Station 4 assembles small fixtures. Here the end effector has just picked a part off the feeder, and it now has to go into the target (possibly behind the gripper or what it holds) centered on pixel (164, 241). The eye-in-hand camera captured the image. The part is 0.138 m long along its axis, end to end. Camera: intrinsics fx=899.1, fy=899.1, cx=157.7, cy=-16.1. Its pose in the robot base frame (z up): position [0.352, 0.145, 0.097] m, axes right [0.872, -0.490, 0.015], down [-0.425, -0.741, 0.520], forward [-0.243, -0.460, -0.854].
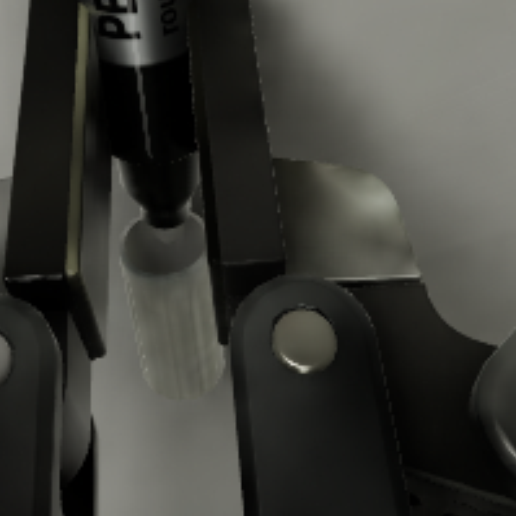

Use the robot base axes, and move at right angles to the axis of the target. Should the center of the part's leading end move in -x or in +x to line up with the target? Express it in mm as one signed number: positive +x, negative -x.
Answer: -0.7
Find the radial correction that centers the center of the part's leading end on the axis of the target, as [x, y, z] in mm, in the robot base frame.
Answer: [-0.7, 0.3, -0.3]
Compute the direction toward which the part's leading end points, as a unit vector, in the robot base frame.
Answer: [-0.40, -0.91, 0.00]
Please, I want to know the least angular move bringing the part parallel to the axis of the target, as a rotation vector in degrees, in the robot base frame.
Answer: [0, 0, 1]
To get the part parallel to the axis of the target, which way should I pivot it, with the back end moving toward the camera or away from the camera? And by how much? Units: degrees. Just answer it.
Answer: 0°
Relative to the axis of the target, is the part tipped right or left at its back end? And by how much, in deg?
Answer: right, 1°
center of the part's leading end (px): (170, 241)
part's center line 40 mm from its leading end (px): (139, 2)
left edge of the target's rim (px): (123, 247)
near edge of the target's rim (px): (169, 273)
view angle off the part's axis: 43°
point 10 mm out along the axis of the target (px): (157, 189)
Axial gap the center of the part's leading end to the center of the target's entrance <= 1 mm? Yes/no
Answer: yes
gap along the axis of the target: 0.1 mm
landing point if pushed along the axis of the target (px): (170, 242)
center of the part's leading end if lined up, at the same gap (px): (164, 241)
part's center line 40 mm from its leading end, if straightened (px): (134, 3)
